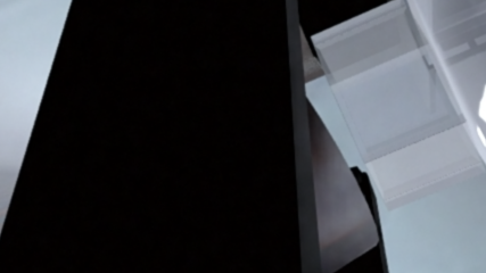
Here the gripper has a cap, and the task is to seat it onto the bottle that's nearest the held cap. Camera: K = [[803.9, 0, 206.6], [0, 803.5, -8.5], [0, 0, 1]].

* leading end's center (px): (310, 137)
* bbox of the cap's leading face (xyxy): [249, 34, 379, 245]
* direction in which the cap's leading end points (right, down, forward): [0.87, -0.48, 0.12]
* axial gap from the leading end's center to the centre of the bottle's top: 6 mm
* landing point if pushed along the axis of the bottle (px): (348, 121)
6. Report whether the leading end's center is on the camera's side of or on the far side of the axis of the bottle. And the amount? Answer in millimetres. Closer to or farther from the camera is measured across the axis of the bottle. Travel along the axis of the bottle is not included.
Can't tell exactly from this view: somewhere between 11 mm to the camera's side and 4 mm to the far side. A closer look or another angle would help.
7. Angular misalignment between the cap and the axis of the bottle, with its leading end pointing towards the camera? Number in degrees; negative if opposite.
-14
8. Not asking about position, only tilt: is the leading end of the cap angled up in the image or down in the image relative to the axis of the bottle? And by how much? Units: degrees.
up, 8°
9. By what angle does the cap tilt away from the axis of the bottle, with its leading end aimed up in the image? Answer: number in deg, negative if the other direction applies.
8
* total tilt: 16°
